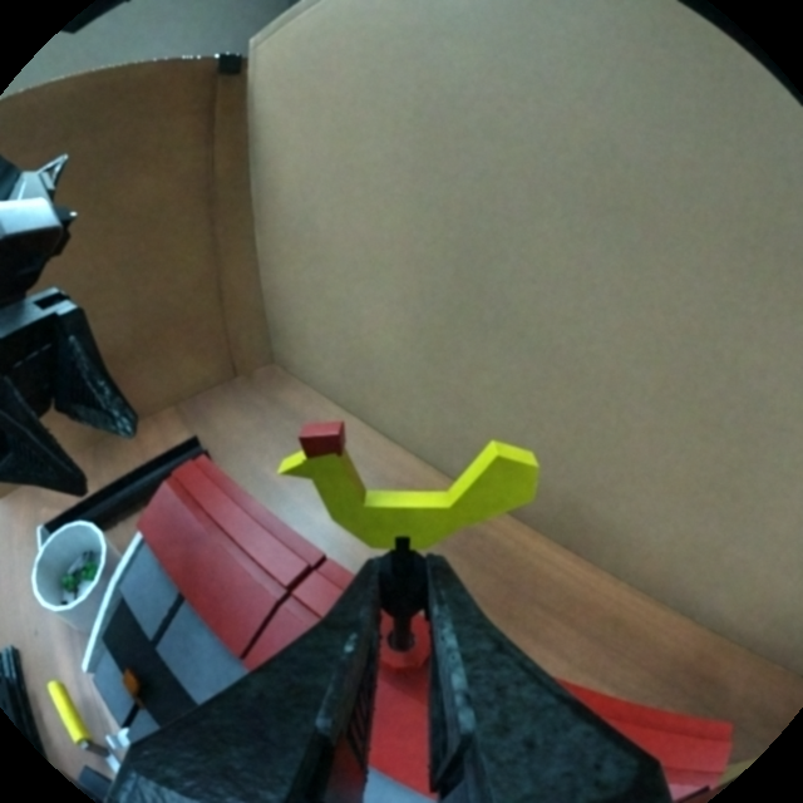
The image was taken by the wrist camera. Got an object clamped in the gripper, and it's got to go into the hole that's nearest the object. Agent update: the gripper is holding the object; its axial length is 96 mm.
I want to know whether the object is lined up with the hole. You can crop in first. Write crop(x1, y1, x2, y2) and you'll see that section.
crop(340, 590, 470, 720)
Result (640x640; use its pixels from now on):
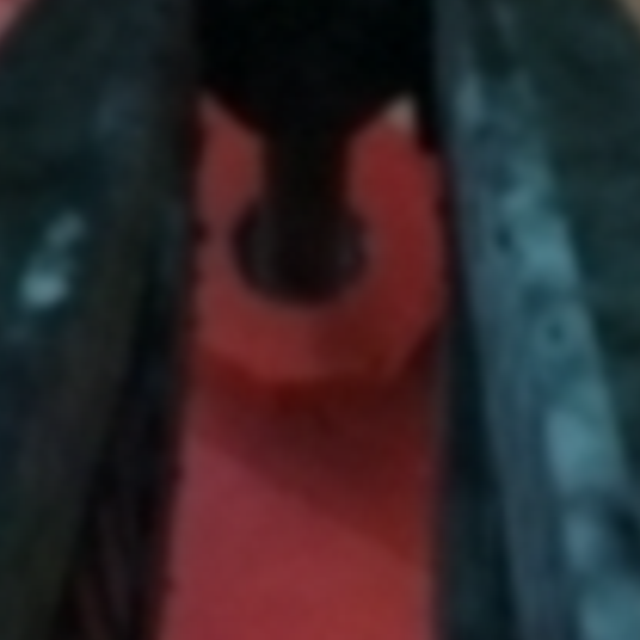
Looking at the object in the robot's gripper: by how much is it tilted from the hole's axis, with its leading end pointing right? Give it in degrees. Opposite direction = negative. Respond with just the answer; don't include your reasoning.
1
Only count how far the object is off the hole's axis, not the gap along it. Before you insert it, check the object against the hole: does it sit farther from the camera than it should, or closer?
Closer
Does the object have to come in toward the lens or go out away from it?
out
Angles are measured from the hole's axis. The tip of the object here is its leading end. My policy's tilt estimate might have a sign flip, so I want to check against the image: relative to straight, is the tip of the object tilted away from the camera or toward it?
The tip is tilted toward the camera.
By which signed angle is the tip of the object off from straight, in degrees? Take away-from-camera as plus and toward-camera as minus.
-8°
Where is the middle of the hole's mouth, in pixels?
[299, 245]
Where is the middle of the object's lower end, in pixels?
[304, 290]
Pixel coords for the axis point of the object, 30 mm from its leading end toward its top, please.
[305, 114]
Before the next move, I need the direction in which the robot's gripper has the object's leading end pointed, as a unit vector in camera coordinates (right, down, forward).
[0.00, 0.89, 0.45]
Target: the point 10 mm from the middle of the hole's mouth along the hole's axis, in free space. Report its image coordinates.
[302, 209]
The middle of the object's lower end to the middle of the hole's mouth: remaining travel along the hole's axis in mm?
2.3 mm
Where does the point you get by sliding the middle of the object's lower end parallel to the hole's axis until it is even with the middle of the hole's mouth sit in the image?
[303, 296]
